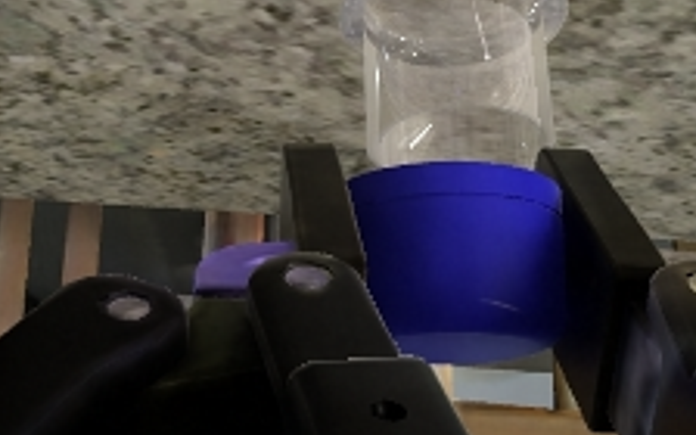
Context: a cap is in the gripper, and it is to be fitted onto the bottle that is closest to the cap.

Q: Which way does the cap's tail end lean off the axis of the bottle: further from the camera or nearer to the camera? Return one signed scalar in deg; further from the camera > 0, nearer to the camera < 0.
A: 7.9
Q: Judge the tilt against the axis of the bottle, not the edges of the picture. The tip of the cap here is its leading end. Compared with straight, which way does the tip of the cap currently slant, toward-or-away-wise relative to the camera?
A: Toward the camera
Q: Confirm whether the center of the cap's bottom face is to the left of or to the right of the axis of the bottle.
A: Left
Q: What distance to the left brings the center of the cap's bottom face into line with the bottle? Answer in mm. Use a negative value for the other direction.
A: -2.6
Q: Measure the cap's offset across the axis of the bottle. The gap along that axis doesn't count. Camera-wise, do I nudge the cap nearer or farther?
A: farther
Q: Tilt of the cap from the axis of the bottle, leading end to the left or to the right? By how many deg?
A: Right, 0.6 degrees
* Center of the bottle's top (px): (459, 146)
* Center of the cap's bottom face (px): (442, 196)
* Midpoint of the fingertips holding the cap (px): (426, 212)
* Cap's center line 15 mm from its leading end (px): (447, 310)
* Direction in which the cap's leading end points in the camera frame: [0.02, -0.93, 0.36]
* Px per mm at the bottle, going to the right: 7.5
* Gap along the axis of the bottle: 8.7 mm
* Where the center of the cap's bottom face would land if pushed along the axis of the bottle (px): (439, 137)
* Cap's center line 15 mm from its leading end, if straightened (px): (448, 306)
